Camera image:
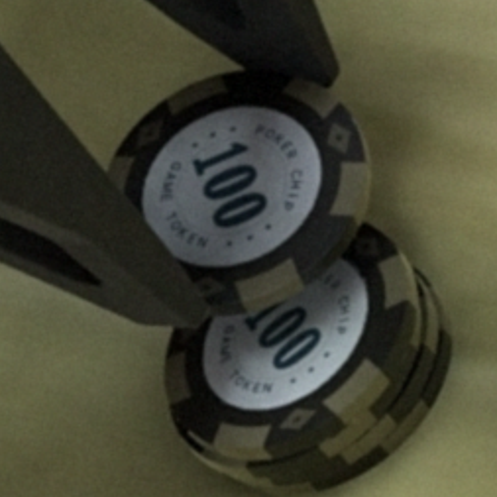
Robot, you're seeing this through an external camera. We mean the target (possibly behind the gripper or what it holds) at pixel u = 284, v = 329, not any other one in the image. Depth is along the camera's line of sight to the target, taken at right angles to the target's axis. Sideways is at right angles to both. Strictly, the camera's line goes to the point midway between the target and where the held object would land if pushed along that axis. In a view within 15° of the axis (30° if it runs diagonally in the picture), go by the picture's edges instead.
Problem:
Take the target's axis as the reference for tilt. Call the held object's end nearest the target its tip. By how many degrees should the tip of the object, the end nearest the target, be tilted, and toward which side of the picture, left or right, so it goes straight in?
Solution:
7° to the right
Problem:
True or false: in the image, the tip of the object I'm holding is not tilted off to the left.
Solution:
False
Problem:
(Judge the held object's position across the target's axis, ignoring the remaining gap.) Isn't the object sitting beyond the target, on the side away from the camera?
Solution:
Yes
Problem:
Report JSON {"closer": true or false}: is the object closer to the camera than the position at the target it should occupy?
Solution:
{"closer": false}
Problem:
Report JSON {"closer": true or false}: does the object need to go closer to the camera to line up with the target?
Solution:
{"closer": true}
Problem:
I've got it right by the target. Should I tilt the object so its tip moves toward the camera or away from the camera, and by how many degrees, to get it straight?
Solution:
Tip toward the camera, 12°
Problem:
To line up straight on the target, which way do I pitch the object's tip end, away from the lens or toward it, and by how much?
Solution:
Toward the lens, 12°
